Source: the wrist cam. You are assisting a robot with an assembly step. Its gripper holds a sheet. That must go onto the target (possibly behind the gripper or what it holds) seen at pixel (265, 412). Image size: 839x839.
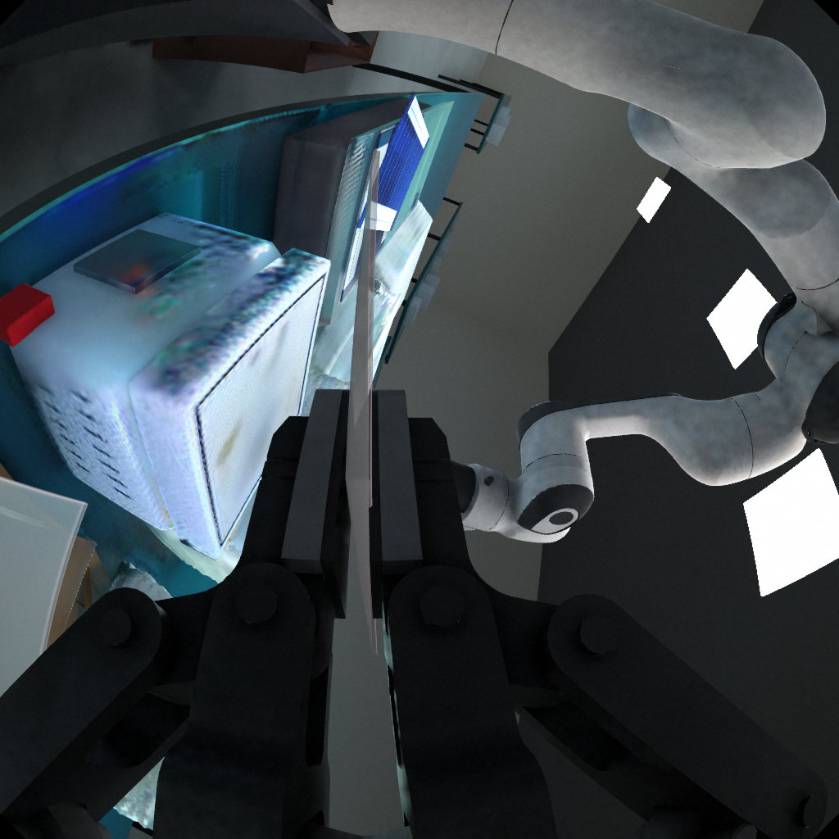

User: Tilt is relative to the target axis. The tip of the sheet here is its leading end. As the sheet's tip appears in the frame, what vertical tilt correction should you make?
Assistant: Tip tilted up
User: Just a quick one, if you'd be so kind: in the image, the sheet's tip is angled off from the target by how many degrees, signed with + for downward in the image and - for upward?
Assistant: +22°
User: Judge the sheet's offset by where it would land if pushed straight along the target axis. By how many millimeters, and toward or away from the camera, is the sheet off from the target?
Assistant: 17.3 mm toward the camera.
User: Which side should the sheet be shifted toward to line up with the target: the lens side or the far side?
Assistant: the far side
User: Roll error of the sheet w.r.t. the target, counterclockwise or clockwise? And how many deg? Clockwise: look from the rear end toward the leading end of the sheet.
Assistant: 6 deg counterclockwise
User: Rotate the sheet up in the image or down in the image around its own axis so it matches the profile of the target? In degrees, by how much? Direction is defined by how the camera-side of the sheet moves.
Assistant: 6 deg up
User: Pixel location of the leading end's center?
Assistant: [365, 447]
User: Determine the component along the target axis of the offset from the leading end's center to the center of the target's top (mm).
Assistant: 56.6
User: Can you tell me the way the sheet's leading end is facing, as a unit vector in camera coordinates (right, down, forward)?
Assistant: [-0.99, 0.00, -0.12]
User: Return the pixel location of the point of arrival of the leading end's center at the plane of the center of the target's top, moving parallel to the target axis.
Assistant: [258, 403]
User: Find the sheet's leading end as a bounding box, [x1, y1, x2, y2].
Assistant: [345, 150, 373, 655]
